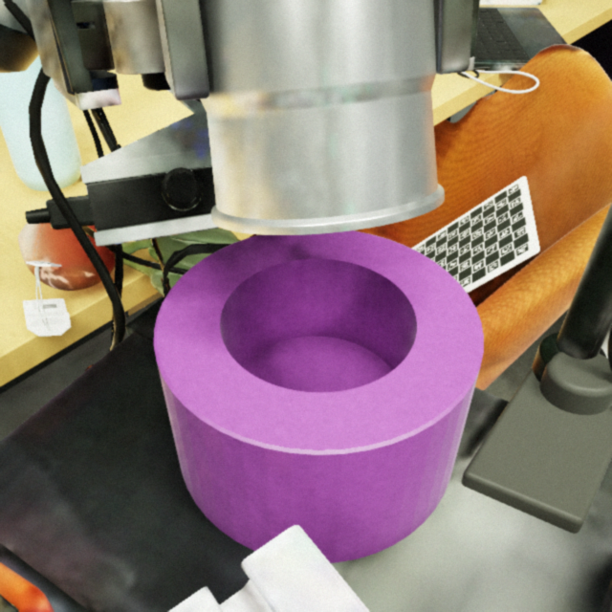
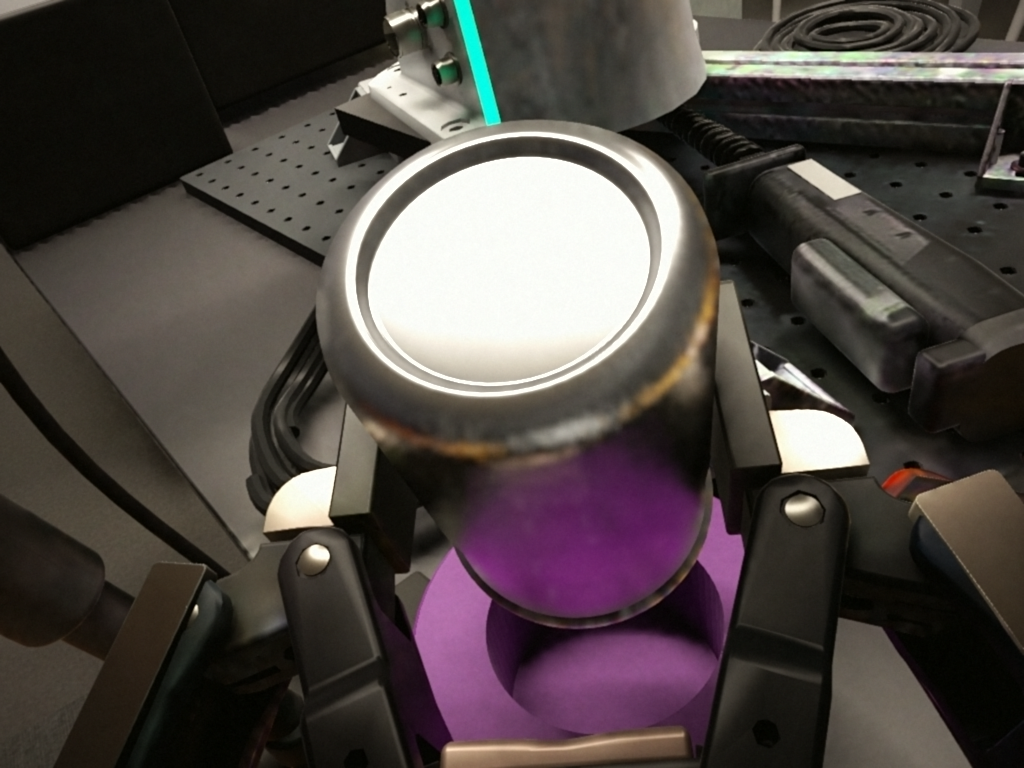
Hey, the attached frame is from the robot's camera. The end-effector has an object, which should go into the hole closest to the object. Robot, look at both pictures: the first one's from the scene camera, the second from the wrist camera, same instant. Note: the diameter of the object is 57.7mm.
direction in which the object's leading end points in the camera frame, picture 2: [0.18, 0.47, 0.86]
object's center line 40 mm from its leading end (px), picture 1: [312, 32]
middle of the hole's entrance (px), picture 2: [601, 617]
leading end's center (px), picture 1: [326, 205]
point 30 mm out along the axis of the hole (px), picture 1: [319, 234]
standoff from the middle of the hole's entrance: 41.6 mm
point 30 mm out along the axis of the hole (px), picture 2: [586, 540]
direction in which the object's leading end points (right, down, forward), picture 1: [0.10, 0.93, 0.35]
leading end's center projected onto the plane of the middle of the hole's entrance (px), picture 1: [323, 326]
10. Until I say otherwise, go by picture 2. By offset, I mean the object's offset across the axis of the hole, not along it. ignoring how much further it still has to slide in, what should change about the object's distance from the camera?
make it closer
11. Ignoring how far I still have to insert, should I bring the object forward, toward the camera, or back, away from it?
I should bring it forward.
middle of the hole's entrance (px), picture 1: [318, 317]
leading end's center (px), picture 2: [575, 492]
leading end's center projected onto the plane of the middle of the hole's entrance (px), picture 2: [598, 603]
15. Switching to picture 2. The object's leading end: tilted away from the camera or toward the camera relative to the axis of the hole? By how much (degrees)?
away, 21°
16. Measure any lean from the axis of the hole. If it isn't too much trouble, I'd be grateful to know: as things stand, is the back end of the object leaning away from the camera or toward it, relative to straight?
Toward
